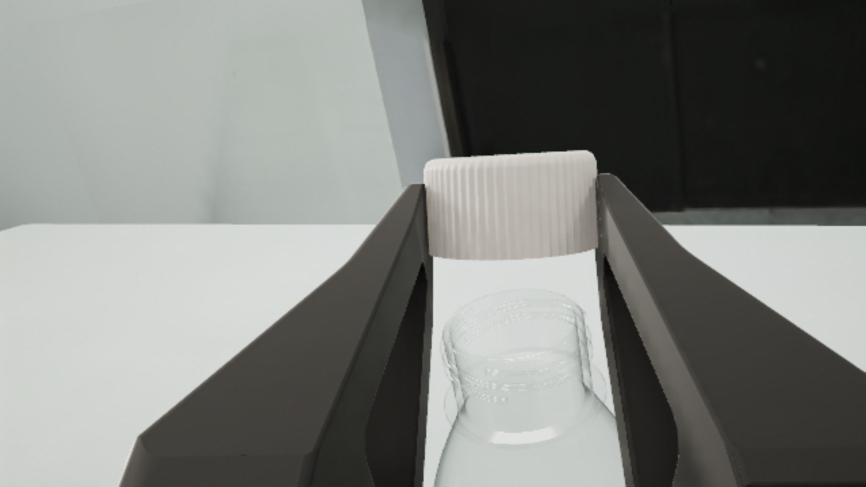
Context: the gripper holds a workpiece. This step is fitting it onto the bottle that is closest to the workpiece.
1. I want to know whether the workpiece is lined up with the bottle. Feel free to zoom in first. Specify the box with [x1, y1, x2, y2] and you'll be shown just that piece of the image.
[400, 80, 760, 440]
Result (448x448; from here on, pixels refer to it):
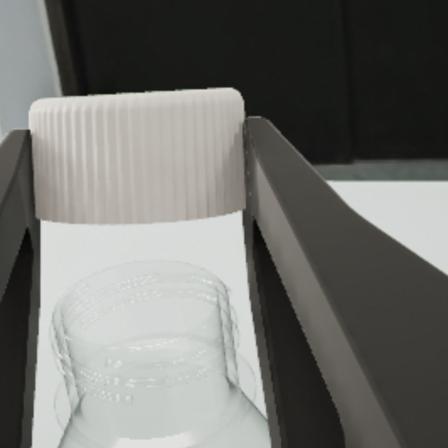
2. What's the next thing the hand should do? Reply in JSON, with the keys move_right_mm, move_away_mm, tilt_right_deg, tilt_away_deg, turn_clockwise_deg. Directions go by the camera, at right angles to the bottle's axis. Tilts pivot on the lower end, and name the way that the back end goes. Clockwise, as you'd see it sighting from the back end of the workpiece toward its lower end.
{"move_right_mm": -2.4, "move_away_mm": 0.4, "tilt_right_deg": -7, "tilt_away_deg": -17, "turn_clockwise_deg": 0}
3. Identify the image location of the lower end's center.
(139, 209)
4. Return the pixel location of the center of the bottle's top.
(138, 301)
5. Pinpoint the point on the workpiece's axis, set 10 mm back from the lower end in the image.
(136, 141)
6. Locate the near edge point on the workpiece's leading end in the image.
(147, 224)
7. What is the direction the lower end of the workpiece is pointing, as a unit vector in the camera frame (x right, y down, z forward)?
[0.06, 0.99, 0.12]
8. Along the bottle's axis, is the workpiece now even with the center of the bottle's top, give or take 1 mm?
No
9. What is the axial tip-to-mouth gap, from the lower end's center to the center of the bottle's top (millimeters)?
15.6
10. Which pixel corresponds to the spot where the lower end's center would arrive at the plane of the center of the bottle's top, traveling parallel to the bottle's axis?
(154, 300)
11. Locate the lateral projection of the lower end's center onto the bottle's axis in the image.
(123, 210)
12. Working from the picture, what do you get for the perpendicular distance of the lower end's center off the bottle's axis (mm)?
2.5
